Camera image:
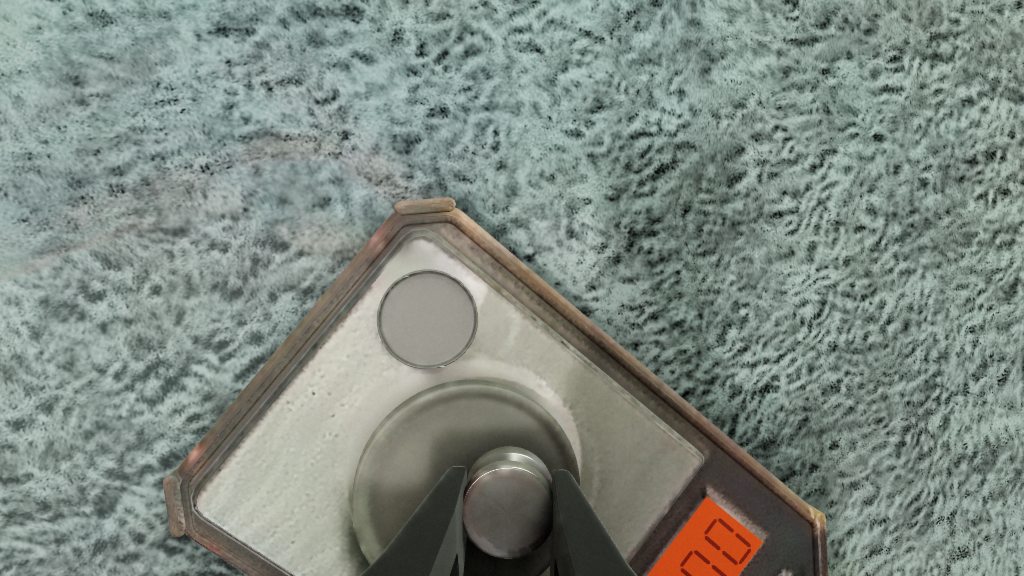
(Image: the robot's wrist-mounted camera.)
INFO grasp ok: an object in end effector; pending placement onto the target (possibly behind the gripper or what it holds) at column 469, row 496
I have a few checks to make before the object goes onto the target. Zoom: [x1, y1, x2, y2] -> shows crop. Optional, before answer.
[260, 116, 720, 576]
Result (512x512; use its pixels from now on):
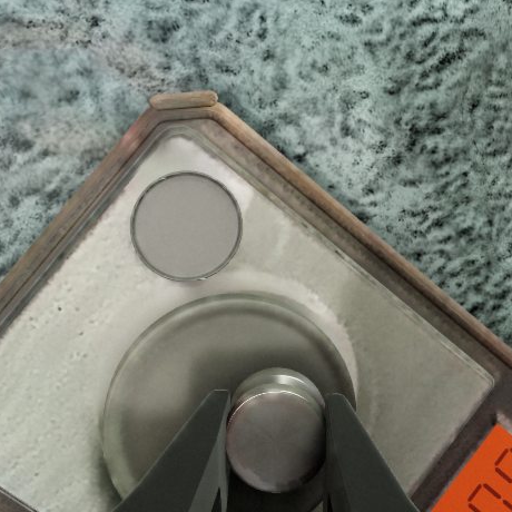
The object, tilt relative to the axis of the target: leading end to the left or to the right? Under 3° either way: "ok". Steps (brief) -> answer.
Leading end at (277, 414)
10 mm back along its center line: (275, 439)
If it were straight, that would be at (289, 440)
The difference has a component of 12.2 px to the left
At about 6.34 px/mm, that's 12.2 / 6.34 = 1.9 mm
Its back end leans asin(1.9 / 10) = 11° that way, so its leading end points to the right
Final answer: Right
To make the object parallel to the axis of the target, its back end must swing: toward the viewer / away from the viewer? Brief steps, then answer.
Leading end at (277, 414)
10 mm back along its center line: (275, 439)
If it were straight, that would be at (289, 440)
The difference has a component of 4.9 px toward the viewer
At about 5.96 px/mm, that's 4.9 / 5.96 = 0.8 mm
Its back end leans asin(0.8 / 10) = 5° that way, so its leading end points away from the viewer
Final answer: Away
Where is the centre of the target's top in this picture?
(233, 423)
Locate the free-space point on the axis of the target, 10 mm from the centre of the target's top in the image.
(240, 450)
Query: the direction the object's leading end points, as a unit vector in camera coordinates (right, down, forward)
[0.02, -0.05, 1.00]
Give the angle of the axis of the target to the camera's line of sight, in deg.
25°
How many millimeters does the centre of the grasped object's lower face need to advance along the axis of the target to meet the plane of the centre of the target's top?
3.5 mm
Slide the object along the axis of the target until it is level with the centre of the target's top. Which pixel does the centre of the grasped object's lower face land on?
(274, 406)
